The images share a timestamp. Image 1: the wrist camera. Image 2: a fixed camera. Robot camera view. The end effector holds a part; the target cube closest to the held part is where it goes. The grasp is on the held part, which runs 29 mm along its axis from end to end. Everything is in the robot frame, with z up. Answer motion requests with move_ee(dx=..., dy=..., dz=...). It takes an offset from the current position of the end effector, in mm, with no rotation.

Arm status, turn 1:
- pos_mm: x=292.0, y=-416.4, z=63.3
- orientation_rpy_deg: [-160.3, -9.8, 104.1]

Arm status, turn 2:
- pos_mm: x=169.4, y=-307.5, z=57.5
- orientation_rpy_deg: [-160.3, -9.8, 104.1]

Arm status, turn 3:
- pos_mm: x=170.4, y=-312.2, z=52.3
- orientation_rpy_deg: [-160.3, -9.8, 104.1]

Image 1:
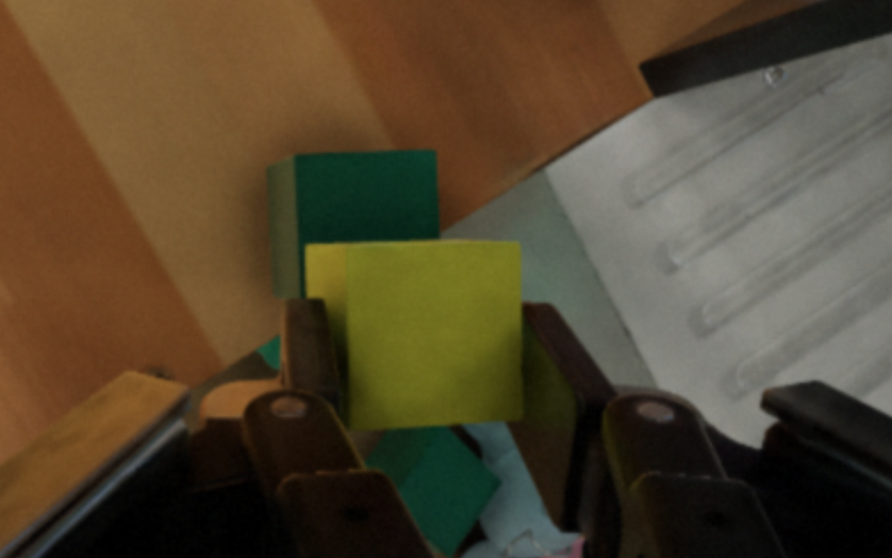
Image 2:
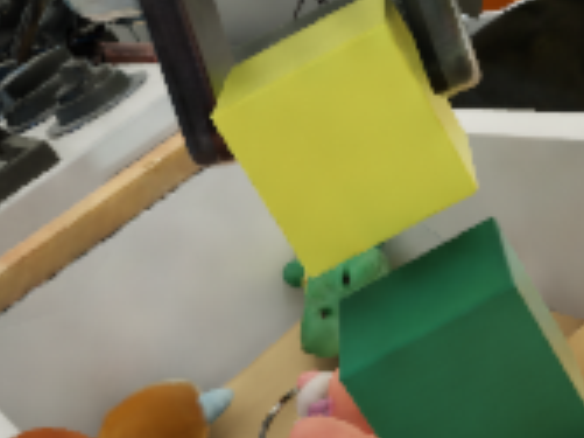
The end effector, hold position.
move_ee(dx=0.0, dy=0.0, dz=0.0)
